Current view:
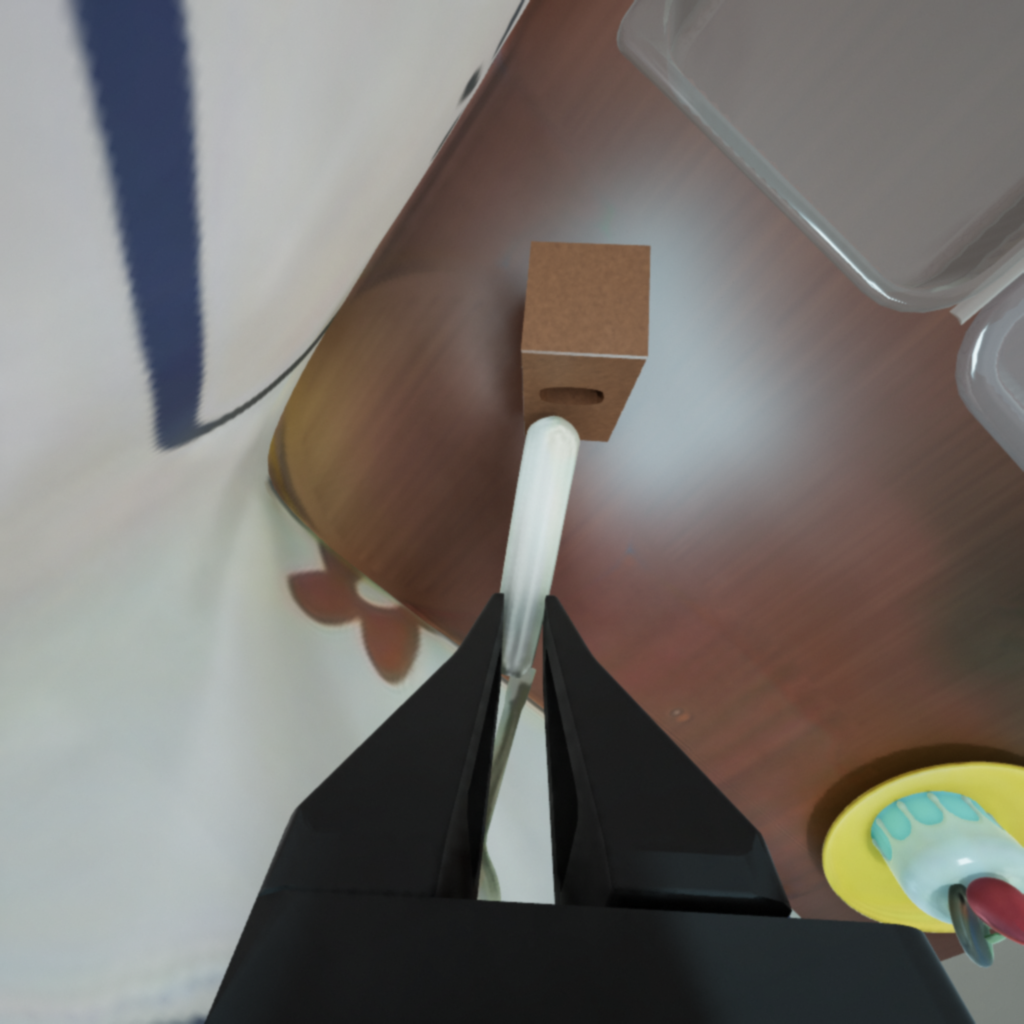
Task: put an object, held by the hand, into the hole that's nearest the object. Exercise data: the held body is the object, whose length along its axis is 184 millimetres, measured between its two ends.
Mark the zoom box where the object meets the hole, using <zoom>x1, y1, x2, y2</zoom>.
<zoom>460, 340, 720, 600</zoom>
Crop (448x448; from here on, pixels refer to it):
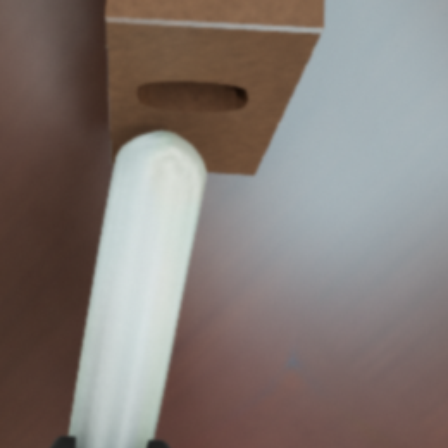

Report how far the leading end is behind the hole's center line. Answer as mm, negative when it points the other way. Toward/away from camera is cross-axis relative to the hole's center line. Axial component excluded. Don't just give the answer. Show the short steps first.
Leading end at [167, 135], hole at [191, 97]
Gap along the axis ≈ 6.0 mm
Pushed straight in, it lands at [169, 106]
Its miss has a component of 9.8 px away from the viewer
Scale that way ≈ 2.56 px/mm
Offset = 9.8 / 2.56 = 3.8 mm
Answer: 3.8

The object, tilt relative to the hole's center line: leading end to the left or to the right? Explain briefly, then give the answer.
Leading end at [167, 135]
50 mm back along its center line: [116, 394]
If it were straight, that would be at [148, 399]
The difference has a component of 32.2 px to the left
At about 5.71 px/mm, that's 32.2 / 5.71 = 5.6 mm
Its back end leans asin(5.6 / 50) = 6° that way, so its leading end points to the right
Answer: right
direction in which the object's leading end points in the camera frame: [0.20, -0.96, 0.21]
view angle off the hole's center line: 62 degrees
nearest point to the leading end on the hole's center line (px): [190, 127]
